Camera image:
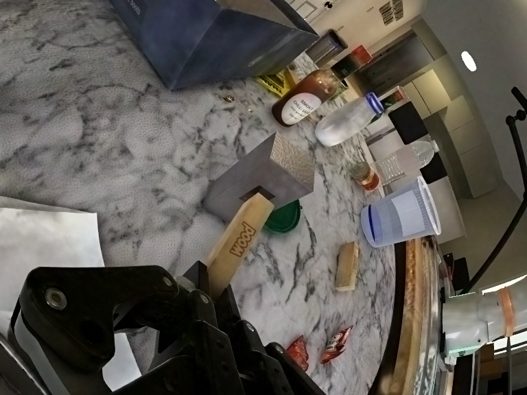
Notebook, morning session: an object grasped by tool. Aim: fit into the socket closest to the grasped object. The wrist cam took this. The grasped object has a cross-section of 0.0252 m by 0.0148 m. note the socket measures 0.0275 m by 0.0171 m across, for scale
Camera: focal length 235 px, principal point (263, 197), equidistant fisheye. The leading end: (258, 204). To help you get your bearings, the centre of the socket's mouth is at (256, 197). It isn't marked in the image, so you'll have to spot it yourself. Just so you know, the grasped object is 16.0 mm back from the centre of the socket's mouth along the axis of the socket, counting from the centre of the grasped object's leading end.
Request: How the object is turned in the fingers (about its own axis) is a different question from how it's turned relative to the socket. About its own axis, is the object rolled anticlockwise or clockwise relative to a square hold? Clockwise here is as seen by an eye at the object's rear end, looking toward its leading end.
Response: Anticlockwise
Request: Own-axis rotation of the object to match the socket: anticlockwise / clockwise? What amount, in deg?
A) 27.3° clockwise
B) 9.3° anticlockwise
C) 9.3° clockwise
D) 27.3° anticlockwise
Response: C
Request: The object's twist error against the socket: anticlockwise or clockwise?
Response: The twist error is anticlockwise.
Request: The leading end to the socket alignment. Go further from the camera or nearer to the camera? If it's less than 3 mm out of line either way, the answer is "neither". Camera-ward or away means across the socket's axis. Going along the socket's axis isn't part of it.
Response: Further
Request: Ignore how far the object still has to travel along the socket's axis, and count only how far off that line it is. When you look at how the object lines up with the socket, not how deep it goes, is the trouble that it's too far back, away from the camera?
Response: No
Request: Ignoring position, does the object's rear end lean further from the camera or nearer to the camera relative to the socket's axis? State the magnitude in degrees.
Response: Further, 3.1°
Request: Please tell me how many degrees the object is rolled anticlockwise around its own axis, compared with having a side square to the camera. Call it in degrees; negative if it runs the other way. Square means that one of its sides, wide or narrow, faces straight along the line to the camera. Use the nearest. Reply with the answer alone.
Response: -12.7
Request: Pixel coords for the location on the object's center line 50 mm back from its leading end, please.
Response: (221, 263)
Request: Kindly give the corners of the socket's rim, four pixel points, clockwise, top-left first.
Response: (238, 198), (259, 185), (275, 196), (254, 208)
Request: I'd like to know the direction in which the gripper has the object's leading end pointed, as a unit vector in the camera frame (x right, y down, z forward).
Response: [0.45, -0.72, 0.53]
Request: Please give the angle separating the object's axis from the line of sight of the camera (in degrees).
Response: 60.0°
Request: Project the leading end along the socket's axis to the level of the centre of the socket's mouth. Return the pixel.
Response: (262, 187)
